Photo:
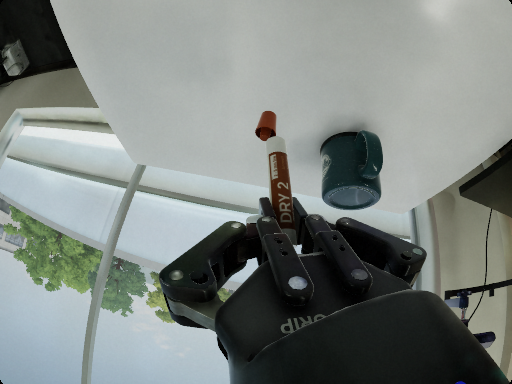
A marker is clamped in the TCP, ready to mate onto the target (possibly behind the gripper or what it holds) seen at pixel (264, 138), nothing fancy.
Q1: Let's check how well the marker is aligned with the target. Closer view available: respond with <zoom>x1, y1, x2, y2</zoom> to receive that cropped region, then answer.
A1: <zoom>230, 90, 330, 190</zoom>
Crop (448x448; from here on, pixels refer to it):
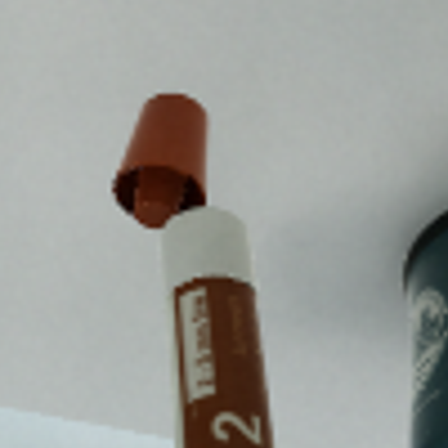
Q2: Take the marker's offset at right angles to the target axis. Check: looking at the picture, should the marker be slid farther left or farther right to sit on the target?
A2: Farther left
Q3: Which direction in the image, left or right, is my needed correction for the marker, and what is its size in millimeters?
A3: Left, 10.0 mm
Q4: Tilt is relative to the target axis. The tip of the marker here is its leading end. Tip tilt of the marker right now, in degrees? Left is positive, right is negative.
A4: +11°
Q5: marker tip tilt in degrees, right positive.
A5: -11
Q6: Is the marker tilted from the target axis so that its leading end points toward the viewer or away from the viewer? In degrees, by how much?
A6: 3° away
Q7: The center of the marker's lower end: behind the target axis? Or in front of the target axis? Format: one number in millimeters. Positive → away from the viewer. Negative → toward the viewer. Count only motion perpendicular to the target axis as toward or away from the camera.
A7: 0.4
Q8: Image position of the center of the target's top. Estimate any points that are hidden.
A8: (154, 216)
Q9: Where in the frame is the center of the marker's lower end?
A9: (203, 236)
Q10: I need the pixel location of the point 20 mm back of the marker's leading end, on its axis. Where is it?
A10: (213, 319)
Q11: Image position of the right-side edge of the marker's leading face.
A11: (248, 237)
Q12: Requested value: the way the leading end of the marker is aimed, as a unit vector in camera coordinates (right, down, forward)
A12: [-0.03, -0.88, 0.47]
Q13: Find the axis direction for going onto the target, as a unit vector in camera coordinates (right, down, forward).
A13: [0.17, -0.88, 0.43]
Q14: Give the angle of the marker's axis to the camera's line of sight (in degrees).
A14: 50
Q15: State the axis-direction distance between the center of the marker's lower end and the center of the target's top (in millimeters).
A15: 2.3
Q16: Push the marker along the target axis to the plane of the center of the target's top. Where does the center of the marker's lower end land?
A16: (205, 227)
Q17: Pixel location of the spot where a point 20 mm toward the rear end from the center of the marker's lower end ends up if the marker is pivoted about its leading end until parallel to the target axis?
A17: (190, 319)
